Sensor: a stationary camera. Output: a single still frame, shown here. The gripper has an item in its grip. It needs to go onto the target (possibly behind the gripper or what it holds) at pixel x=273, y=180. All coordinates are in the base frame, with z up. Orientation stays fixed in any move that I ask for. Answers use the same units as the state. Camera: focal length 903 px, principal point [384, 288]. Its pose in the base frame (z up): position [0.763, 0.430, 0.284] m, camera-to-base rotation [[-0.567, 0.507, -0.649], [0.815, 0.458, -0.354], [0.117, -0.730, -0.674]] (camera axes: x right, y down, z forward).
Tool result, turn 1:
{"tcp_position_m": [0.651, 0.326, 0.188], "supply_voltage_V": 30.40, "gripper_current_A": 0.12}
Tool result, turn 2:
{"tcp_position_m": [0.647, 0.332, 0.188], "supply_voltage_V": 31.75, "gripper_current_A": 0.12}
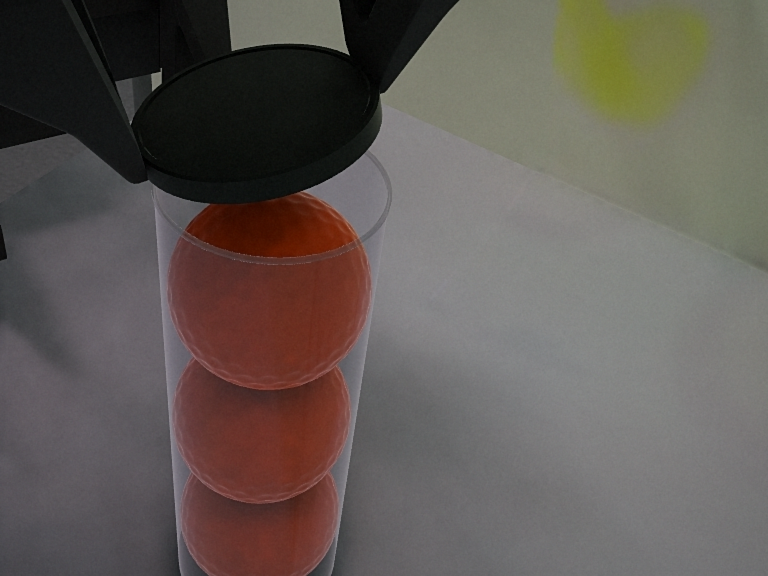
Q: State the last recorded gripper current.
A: 0.12 A
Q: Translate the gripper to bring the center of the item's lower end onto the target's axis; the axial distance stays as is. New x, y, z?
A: [0.650, 0.338, 0.188]
